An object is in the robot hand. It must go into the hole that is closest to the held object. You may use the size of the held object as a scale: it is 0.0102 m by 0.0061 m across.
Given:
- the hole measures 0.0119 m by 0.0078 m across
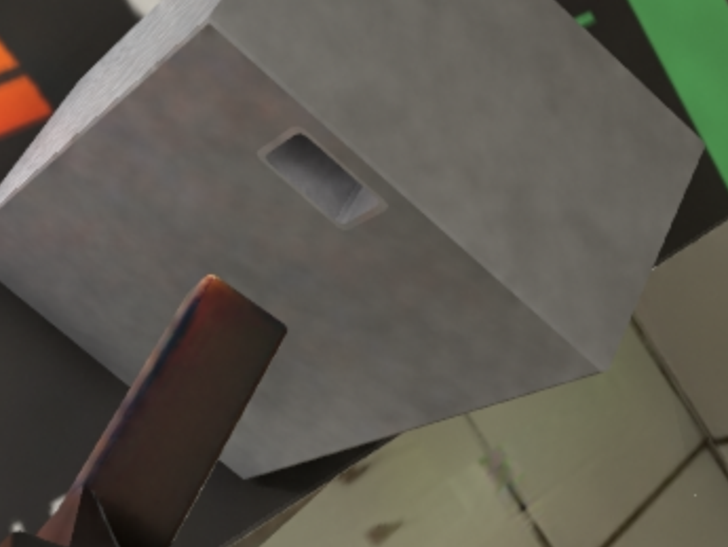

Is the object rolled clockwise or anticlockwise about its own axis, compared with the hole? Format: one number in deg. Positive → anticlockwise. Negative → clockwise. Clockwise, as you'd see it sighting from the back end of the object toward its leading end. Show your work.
Across its leading end, its midline runs from [199, 279] to [280, 336]
Matched to the hole, that would run from [202, 277] to [277, 338]
So it's rolled about 7° anticlockwise
So: 7
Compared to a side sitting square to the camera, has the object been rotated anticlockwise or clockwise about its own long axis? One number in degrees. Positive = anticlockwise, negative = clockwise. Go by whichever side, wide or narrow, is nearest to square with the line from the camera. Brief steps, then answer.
Across its leading end, its midline runs from [199, 279] to [280, 336]
Square to the camera, that would run from [196, 283] to [283, 332]
So it's rolled about 11° clockwise
So: -11
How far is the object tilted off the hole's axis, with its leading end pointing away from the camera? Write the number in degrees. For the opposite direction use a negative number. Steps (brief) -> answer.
If it were straight, the object would be seen about 60° from end-on
It's seen about 60° from end-on
Its back end leans 60 - 60 = 0°
So: 0
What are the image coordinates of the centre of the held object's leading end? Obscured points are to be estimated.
[240, 307]
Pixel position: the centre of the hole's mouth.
[321, 179]
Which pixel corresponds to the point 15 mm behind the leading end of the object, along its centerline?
[173, 423]
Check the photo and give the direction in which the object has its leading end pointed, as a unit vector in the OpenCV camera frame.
[0.47, -0.75, 0.47]
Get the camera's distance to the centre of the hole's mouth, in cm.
15.5 cm
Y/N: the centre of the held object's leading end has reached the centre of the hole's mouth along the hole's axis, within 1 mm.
No
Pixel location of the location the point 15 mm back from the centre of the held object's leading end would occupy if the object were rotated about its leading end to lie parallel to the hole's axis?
[170, 421]
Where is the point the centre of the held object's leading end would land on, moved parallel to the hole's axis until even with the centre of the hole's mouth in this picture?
[318, 179]
